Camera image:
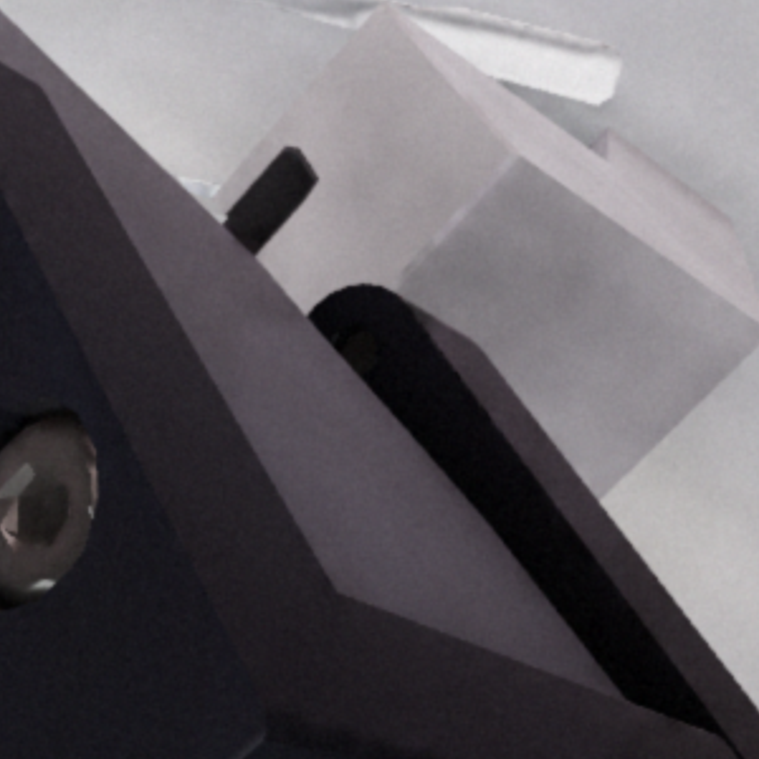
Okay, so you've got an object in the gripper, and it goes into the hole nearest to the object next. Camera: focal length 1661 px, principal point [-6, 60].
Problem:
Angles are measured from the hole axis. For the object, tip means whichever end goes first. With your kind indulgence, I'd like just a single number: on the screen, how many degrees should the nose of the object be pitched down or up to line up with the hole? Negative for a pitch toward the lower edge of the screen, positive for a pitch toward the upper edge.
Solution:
-8°
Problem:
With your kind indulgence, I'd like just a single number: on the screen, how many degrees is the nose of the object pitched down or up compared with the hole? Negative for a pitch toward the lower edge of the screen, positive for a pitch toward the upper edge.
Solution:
+8°
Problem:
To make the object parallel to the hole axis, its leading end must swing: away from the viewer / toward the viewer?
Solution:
toward
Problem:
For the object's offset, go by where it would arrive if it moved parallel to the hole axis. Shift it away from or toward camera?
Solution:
Toward
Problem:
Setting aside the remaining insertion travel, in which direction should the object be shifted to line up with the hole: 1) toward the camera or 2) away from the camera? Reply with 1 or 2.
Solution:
1
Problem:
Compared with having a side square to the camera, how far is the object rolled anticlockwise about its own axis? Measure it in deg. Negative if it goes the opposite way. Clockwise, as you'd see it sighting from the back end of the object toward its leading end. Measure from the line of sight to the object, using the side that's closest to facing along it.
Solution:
-30
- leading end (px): [209, 221]
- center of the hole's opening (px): [264, 206]
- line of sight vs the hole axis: 58 degrees
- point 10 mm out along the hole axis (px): [192, 161]
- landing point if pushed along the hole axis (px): [229, 234]
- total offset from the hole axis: 5.2 mm
